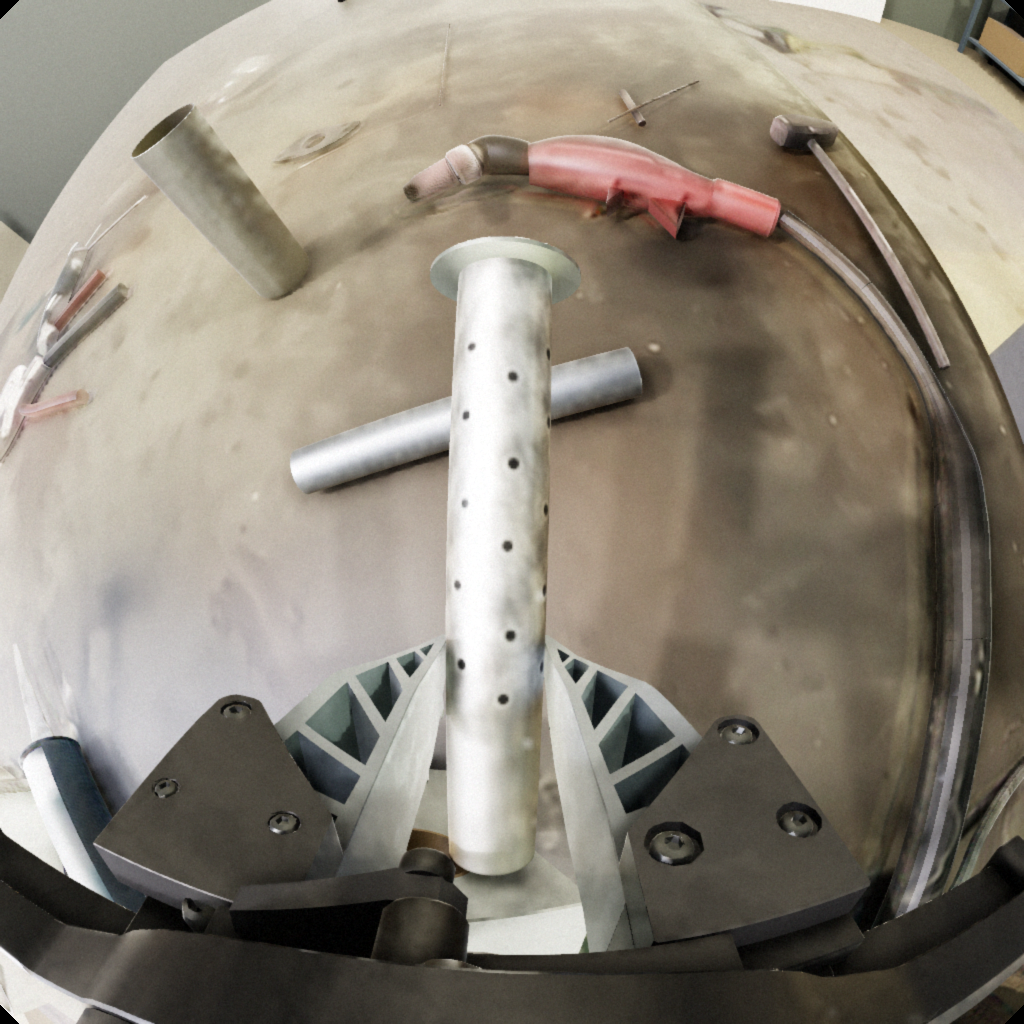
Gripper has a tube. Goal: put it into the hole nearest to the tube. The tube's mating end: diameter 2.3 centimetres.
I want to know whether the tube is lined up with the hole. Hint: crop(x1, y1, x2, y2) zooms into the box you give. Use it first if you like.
crop(300, 580, 680, 960)
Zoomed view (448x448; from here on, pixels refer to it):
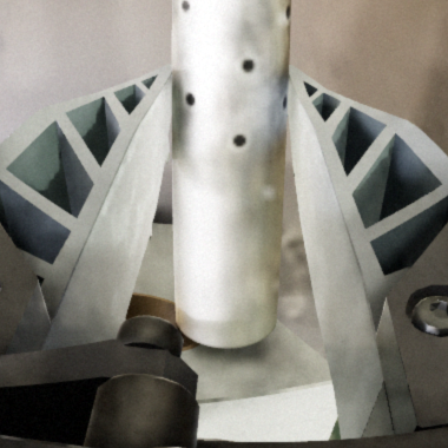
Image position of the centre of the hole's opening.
(148, 320)
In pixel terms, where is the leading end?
(226, 318)
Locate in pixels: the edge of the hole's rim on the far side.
(156, 298)
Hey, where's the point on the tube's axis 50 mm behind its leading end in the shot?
(229, 123)
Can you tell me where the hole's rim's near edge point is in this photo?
(138, 345)
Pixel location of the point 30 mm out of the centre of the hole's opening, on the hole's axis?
(173, 208)
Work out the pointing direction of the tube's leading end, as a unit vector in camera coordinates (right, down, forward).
[-0.03, 1.00, -0.01]
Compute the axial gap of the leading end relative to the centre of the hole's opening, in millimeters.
5.1 mm
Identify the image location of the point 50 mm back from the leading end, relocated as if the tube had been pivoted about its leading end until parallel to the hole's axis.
(276, 118)
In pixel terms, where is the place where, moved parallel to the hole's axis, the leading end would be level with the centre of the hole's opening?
(221, 335)
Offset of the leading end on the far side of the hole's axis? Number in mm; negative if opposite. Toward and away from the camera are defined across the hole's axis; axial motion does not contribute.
0.8
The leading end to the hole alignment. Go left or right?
Left
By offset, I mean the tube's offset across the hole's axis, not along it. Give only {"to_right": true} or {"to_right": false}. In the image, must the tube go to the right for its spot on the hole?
{"to_right": false}
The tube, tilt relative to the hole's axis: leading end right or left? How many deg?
Right, 11.1 deg
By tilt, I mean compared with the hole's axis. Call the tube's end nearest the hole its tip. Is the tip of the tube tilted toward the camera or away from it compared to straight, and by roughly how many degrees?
Away from the camera, 11.7°
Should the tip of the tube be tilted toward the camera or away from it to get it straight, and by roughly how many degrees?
Toward the camera, 11.7°
